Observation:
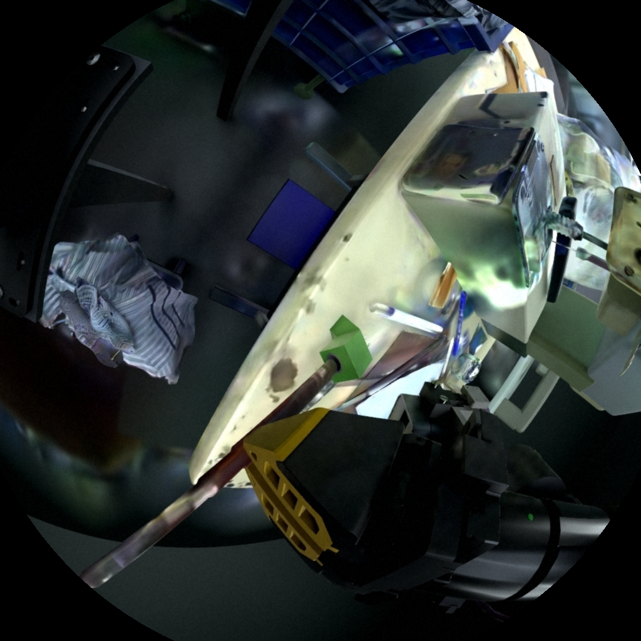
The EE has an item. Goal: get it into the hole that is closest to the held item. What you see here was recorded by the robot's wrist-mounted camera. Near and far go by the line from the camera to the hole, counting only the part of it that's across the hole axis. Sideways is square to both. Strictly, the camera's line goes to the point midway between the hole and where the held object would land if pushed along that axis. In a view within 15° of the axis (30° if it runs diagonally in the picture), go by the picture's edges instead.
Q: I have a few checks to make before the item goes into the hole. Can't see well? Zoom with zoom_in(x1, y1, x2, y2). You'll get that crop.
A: zoom_in(290, 320, 390, 420)
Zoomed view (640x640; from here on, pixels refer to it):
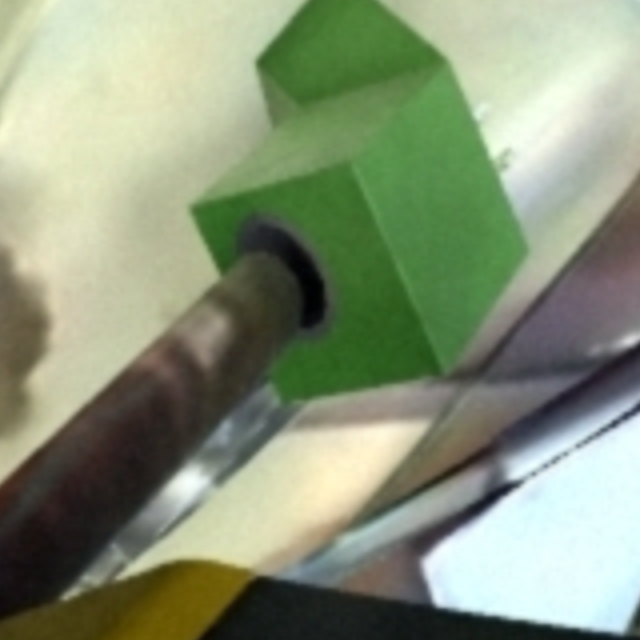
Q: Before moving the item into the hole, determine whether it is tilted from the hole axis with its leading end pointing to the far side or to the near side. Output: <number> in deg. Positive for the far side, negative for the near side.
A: 6
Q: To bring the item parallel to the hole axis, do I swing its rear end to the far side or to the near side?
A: Far side
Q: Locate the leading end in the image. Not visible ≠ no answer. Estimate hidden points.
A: (279, 286)
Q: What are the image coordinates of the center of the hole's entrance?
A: (285, 277)
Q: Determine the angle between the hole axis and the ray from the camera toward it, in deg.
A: 39 degrees
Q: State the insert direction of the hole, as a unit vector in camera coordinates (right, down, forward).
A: [0.47, -0.32, 0.82]
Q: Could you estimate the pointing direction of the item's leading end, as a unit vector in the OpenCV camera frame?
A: [0.43, -0.24, 0.87]
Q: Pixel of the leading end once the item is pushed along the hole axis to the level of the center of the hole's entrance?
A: (287, 278)
